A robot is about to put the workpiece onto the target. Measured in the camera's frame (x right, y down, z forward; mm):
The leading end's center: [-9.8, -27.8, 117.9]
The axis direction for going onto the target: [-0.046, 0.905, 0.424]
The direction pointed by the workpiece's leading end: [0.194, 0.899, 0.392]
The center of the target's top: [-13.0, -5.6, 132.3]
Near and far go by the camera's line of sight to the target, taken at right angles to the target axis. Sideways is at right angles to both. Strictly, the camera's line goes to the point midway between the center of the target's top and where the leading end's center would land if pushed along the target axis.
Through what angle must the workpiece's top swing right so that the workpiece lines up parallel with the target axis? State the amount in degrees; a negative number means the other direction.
13.7

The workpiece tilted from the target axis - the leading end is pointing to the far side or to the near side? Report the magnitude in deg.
near side, 2.7 degrees

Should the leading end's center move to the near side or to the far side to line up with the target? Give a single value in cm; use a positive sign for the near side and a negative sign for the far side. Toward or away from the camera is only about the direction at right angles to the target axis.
-0.38

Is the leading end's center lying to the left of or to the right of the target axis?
right
